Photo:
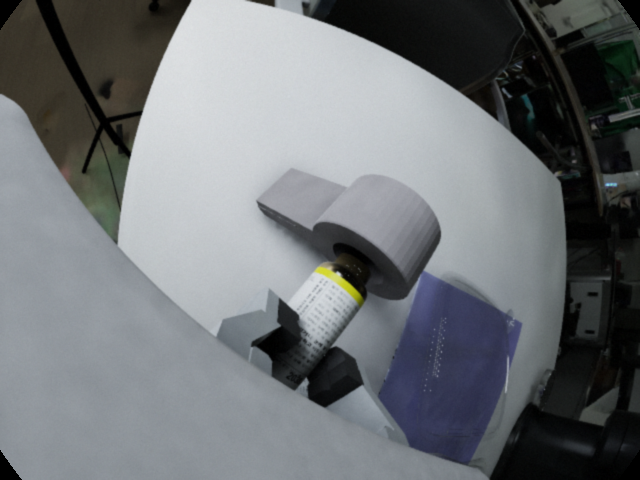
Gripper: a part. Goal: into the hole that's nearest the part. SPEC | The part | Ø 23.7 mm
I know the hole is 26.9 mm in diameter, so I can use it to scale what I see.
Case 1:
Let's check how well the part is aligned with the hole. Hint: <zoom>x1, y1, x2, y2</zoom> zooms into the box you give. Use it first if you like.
<zoom>250, 230, 440, 420</zoom>
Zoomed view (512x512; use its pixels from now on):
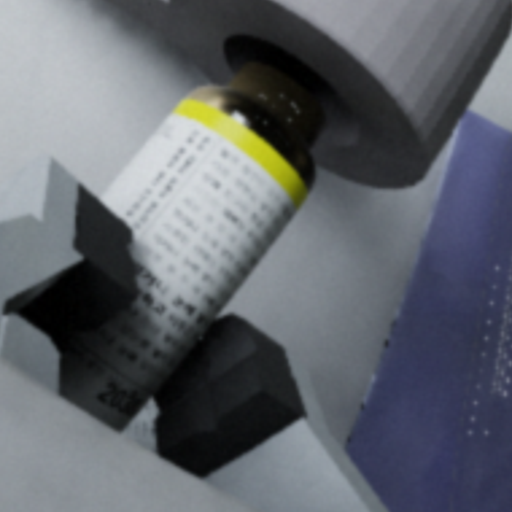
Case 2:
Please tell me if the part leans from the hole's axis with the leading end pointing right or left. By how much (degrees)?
0°
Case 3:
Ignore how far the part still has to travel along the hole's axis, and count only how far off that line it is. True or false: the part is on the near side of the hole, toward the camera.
True
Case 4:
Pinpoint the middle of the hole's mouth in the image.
(289, 92)
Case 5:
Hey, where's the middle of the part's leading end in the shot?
(284, 97)
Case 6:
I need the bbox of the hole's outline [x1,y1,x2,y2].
[223, 34, 359, 146]
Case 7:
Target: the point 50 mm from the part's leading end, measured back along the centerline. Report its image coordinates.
(74, 358)
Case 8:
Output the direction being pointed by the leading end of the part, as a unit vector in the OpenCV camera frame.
[0.62, -0.72, 0.33]
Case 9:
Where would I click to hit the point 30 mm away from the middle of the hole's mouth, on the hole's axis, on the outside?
(172, 238)
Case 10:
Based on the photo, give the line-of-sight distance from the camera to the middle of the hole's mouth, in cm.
11.5 cm
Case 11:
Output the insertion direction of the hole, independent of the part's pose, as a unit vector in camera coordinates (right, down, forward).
[0.62, -0.71, 0.34]
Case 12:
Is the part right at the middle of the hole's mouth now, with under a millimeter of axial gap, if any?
No
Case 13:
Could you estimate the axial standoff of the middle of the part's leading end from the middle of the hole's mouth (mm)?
3.0 mm
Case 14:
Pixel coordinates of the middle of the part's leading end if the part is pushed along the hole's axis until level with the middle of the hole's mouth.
(295, 82)
